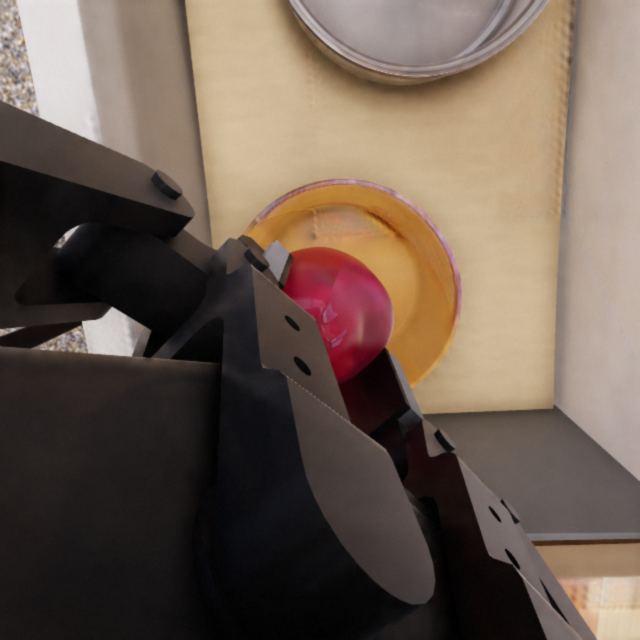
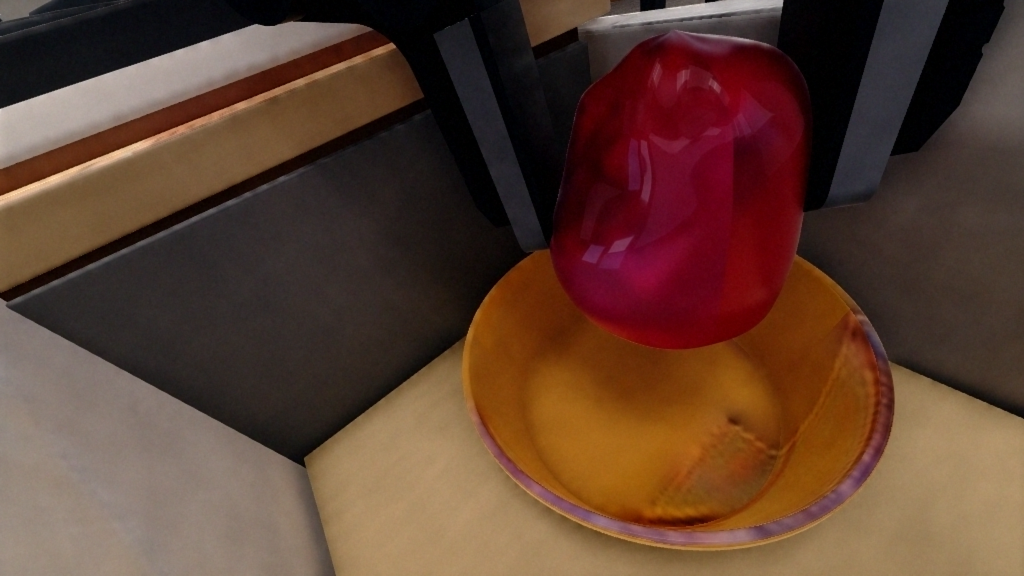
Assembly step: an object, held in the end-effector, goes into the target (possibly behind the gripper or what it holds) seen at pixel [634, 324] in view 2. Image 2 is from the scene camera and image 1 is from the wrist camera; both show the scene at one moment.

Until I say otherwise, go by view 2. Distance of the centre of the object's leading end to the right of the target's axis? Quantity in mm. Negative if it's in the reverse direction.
+4.7

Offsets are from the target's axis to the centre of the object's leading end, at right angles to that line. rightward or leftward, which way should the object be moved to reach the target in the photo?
leftward

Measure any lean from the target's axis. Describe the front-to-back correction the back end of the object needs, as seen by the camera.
Leaning toward the camera

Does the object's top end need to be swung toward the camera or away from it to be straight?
The top end needs to be swung toward the camera.

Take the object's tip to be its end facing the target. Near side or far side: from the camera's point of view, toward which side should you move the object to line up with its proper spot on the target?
Near side

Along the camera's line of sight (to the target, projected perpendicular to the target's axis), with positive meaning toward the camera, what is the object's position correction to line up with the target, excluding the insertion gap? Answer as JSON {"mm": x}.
{"mm": 6.5}

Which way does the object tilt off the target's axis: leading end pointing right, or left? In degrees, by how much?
3° left
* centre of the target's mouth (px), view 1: (342, 302)
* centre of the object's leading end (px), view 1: (318, 310)
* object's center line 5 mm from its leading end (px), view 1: (316, 314)
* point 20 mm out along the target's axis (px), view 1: (343, 316)
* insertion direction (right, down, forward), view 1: [0.04, -0.25, 0.97]
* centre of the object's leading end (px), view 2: (657, 272)
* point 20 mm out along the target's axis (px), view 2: (632, 256)
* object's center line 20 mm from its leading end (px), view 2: (667, 184)
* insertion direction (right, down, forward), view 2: [0.26, 0.71, 0.66]
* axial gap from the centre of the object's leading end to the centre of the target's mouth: 9.9 mm
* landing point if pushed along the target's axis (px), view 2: (656, 304)
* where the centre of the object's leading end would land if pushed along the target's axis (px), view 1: (319, 304)

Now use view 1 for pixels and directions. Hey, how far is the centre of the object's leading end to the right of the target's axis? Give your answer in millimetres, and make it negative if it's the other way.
-8.0

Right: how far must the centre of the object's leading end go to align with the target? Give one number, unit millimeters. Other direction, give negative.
+8.0
